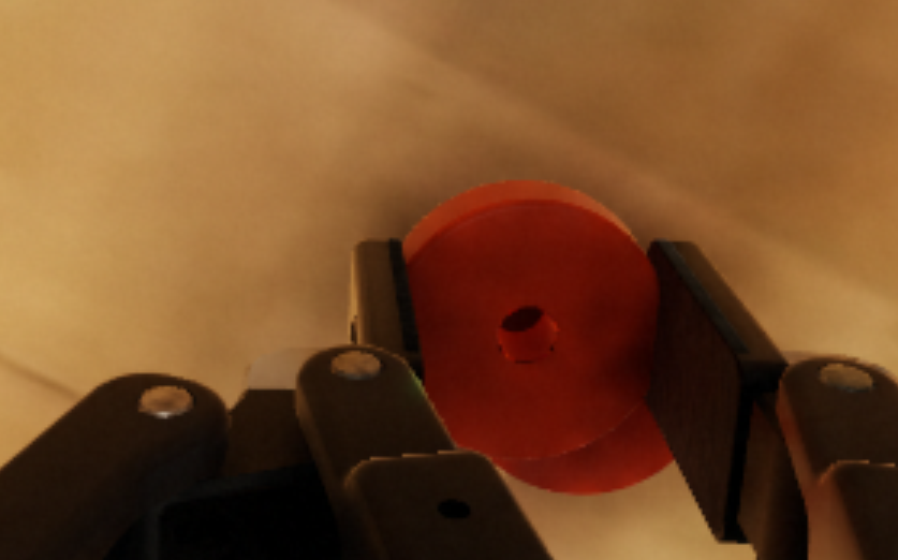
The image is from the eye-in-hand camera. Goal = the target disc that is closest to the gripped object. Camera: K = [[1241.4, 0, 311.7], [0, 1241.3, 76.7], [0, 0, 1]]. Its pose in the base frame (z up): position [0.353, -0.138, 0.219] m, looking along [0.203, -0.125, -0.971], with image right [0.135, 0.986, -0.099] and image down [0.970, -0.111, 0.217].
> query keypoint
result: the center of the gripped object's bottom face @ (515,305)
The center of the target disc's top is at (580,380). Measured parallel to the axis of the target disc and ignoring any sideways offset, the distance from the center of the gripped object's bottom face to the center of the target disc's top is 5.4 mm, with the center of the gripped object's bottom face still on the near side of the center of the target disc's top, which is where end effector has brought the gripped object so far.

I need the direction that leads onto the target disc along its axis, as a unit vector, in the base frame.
[0.00, 0.00, -1.00]

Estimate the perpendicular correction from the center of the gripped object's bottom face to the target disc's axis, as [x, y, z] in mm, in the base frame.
[14.6, 8.1, 0.0]

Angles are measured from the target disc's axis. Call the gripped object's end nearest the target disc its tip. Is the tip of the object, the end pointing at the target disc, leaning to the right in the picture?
No

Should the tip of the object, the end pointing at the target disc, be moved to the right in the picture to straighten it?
Yes

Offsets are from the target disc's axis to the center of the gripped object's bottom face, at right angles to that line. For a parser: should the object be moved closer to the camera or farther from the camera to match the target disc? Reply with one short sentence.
It should be moved farther from the camera.

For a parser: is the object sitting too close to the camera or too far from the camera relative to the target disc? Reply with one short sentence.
It is too close to the camera.
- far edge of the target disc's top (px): (604,497)
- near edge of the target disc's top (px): (556,259)
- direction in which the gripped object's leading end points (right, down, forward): [0.00, -0.24, 0.97]
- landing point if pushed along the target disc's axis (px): (513,290)
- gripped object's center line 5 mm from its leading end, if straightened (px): (518,320)
